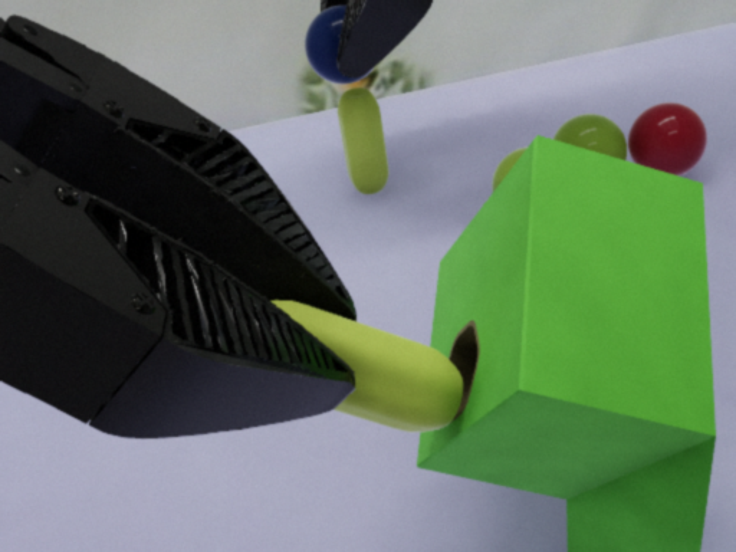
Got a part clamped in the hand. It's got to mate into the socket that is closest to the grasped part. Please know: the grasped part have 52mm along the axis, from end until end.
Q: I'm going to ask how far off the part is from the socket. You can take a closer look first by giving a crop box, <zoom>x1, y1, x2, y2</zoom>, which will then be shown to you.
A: <zoom>290, 252, 590, 552</zoom>
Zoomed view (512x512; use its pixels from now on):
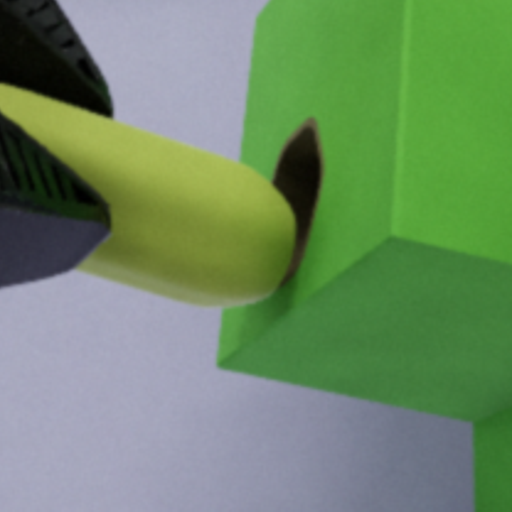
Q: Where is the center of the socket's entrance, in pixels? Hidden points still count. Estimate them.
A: (289, 205)
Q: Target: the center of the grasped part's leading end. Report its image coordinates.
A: (275, 253)
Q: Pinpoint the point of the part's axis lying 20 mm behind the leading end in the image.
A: (144, 210)
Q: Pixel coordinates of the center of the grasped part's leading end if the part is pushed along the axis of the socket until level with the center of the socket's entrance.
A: (286, 255)
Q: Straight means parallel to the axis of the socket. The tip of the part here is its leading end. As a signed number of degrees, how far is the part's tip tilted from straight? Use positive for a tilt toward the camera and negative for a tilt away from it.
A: -5.0°
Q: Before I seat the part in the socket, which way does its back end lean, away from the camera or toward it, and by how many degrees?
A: Toward the camera, by 5.0 degrees.
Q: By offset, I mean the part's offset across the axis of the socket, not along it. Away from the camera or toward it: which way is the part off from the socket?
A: toward
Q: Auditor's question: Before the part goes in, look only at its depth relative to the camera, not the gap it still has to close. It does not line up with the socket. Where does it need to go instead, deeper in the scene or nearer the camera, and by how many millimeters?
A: Deeper in the scene, 3.6 mm
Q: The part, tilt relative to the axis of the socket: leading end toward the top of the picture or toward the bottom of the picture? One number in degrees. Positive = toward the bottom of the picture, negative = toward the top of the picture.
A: 4.7
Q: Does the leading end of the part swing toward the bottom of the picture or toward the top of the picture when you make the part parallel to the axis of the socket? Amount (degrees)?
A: Up, 4.7°
